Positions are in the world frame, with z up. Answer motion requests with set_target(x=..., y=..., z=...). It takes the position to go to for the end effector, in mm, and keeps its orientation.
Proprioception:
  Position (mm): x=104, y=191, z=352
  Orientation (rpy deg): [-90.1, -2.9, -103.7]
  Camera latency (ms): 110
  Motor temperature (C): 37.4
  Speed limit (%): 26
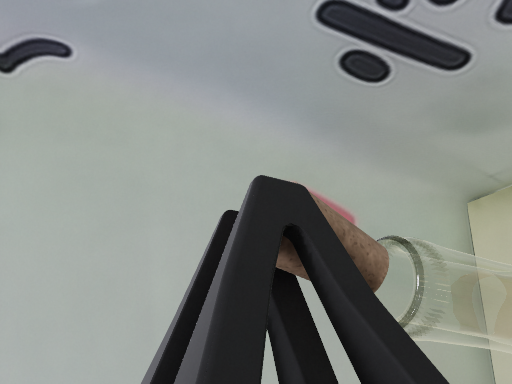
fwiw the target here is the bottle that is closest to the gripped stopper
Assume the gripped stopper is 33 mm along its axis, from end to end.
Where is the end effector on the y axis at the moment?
191 mm

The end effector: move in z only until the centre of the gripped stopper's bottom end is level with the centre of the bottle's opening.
set_target(x=104, y=191, z=347)
